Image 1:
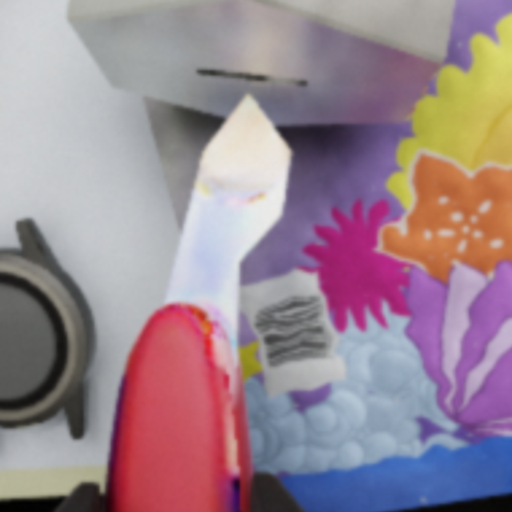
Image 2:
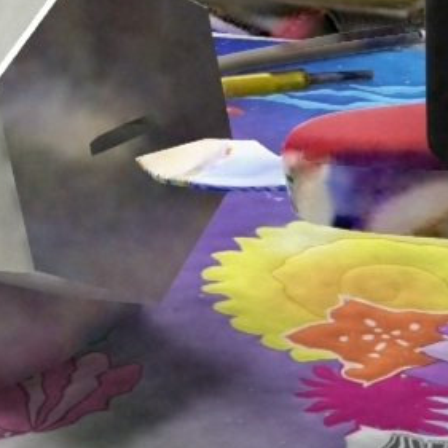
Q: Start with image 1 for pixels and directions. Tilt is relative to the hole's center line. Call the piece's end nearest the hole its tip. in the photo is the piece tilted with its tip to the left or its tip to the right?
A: left

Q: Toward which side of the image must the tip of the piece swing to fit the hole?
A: Right

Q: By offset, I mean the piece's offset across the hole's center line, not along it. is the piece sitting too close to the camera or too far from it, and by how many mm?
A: too far from the camera, 4.2 mm
